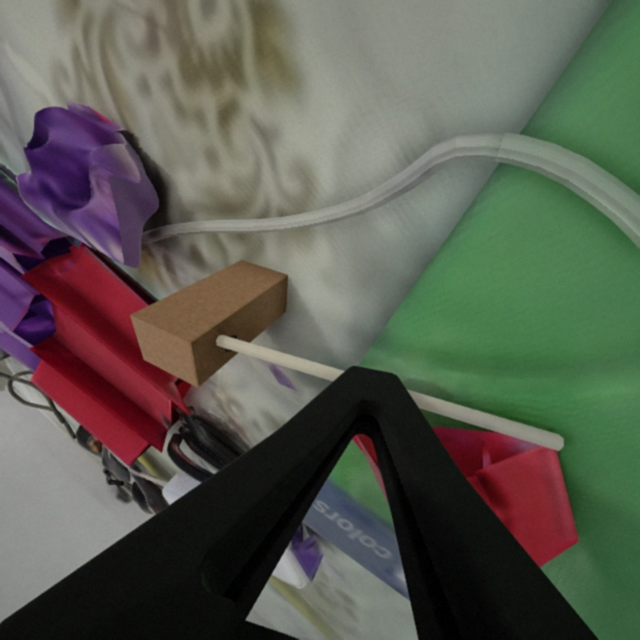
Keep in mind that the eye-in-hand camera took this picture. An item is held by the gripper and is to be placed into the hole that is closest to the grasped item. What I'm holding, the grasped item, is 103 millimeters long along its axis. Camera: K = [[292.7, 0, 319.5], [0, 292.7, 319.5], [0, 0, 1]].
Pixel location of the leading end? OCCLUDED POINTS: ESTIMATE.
(218, 339)
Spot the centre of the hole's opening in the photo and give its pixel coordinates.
(231, 343)
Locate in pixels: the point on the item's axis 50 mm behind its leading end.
(359, 382)
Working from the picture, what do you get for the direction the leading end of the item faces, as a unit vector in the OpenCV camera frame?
[-0.94, -0.24, 0.25]
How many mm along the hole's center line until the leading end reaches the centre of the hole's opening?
0.6 mm
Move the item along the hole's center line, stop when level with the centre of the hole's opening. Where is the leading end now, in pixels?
(217, 339)
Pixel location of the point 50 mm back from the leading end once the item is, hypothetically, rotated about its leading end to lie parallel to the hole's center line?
(353, 399)
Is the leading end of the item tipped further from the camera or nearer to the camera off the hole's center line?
nearer
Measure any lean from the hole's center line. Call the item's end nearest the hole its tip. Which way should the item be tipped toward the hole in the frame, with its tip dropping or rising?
rising
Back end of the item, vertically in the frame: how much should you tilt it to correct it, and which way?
6.1°, down
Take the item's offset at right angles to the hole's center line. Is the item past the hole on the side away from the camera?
No
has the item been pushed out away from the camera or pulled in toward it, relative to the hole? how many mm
pulled in toward the camera, 9.2 mm
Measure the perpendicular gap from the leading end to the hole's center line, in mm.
9.2 mm
